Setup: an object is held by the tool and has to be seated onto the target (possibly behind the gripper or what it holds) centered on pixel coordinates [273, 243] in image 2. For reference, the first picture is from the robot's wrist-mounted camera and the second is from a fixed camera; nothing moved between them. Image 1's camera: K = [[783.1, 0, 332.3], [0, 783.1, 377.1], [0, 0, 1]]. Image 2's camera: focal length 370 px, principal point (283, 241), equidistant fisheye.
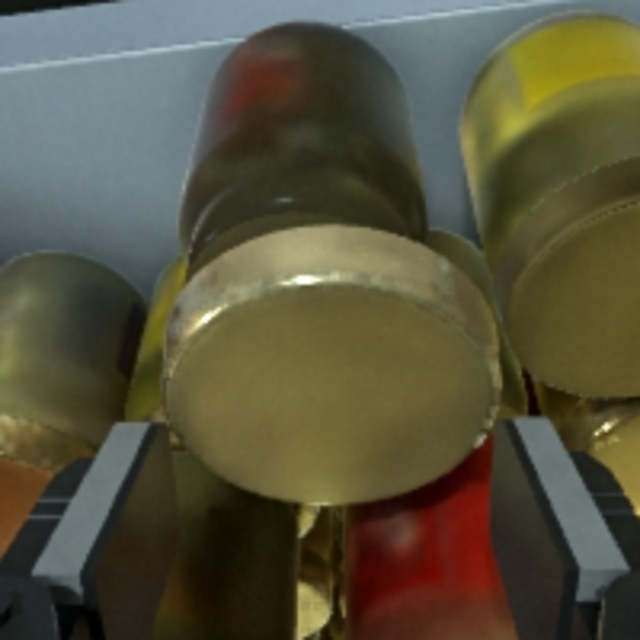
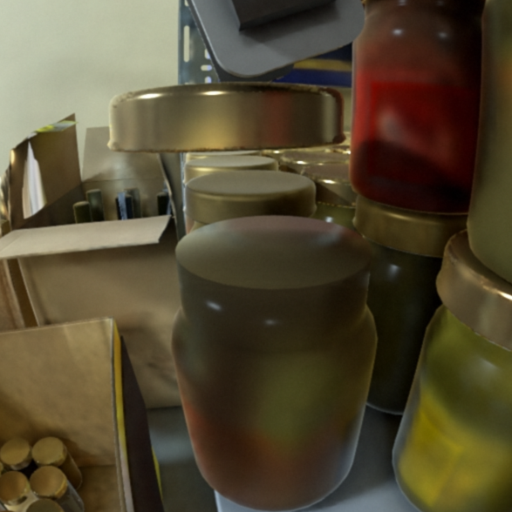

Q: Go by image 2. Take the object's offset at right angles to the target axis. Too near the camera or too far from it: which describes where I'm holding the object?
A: Too far from it.

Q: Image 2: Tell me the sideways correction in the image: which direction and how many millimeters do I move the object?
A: Right, 10 mm

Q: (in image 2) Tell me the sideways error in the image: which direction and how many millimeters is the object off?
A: Left, 10 mm

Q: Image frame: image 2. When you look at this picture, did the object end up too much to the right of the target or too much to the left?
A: left
